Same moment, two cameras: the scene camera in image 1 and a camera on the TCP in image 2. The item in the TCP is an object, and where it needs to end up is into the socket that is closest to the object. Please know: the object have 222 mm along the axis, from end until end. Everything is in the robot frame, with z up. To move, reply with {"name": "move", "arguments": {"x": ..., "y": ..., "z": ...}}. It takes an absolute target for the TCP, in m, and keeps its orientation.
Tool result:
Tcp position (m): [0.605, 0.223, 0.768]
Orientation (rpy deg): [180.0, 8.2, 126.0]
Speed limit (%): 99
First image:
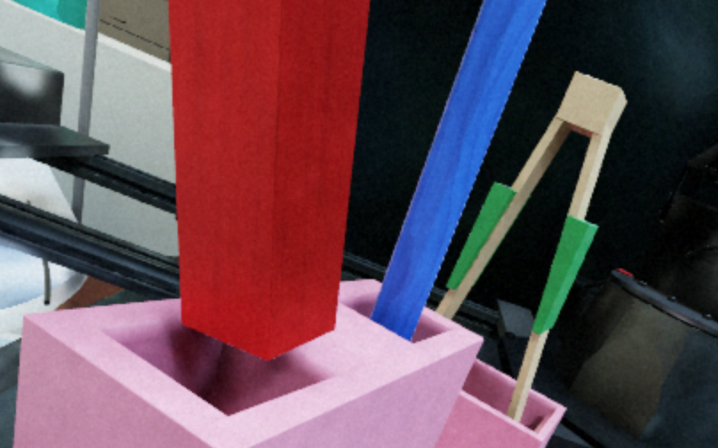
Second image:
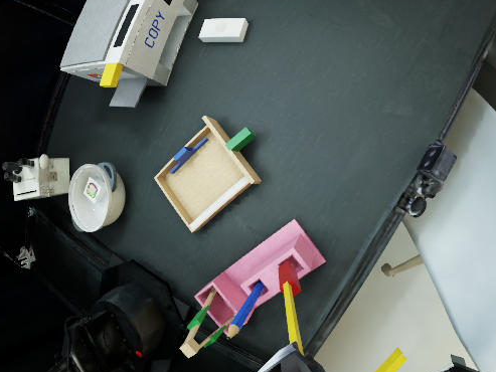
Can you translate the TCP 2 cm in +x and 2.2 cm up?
{"name": "move", "arguments": {"x": 0.625, "y": 0.223, "z": 0.790}}
